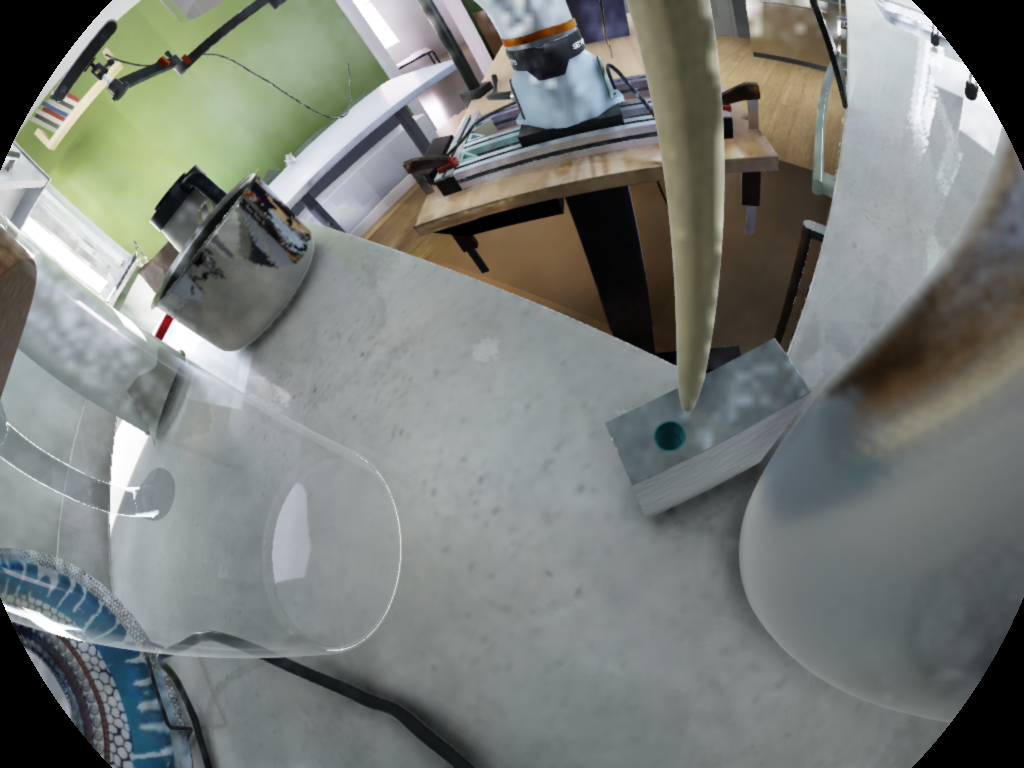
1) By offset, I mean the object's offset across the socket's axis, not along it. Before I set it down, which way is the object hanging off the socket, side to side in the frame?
Right

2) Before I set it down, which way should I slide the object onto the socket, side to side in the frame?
Left

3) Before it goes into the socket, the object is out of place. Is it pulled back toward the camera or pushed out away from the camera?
Pushed out

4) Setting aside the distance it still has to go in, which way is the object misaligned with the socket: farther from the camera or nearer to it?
Farther

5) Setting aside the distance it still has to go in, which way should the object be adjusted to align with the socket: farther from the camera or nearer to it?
Nearer
